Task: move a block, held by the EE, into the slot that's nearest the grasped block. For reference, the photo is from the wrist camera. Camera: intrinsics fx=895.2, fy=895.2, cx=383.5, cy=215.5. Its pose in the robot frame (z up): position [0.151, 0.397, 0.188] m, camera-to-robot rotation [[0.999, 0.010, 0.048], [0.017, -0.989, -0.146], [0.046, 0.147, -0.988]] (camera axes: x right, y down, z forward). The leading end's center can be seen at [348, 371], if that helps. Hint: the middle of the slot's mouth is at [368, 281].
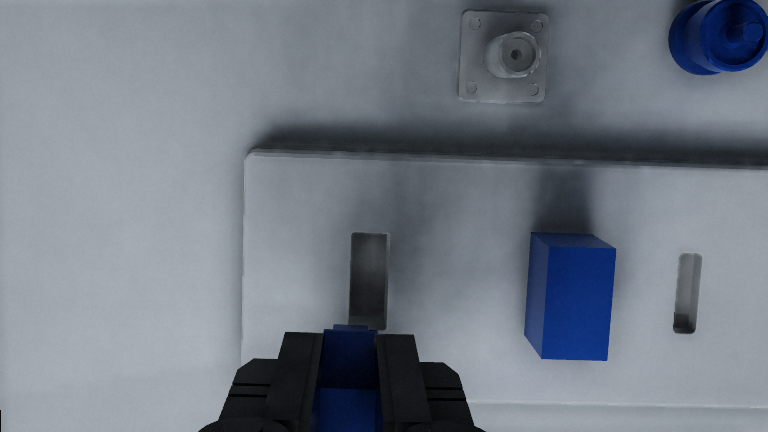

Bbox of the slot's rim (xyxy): [349, 233, 388, 329]
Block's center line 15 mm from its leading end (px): [347, 396]
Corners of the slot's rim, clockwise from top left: [350, 233], [388, 234], [386, 329], [349, 329]
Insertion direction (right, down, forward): [-0.05, -0.15, 0.99]
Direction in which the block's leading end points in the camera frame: [-0.03, -0.12, 0.99]
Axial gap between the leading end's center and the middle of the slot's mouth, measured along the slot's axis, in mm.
Unclear when looking along the axis: roughly 0 to 14 mm. A look from the side would help.
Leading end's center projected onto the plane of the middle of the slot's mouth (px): [348, 359]
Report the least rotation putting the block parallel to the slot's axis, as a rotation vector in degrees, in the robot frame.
[2, 1, 0]
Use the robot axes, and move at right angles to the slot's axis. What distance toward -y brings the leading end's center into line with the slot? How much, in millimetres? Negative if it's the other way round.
-16
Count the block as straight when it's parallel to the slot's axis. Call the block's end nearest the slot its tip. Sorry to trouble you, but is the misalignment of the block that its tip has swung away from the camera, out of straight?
Yes
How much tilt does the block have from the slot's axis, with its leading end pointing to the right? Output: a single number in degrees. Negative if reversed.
+1
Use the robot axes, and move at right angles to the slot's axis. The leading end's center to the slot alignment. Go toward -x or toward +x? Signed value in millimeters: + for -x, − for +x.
-4
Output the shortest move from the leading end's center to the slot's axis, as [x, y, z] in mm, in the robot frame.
[3.8, 16.0, 0.0]
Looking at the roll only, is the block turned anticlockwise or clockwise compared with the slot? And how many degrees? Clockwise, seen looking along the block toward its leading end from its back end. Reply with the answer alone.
2° clockwise
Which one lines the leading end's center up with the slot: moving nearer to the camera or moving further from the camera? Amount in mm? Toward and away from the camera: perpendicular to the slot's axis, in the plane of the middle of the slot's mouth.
16 mm nearer
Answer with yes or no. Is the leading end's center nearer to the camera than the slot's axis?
No
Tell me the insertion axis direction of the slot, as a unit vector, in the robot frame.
[0.00, 0.00, -1.00]
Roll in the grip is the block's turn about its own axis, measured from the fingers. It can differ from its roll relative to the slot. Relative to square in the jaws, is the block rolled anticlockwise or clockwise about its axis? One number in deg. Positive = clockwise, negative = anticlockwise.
+1
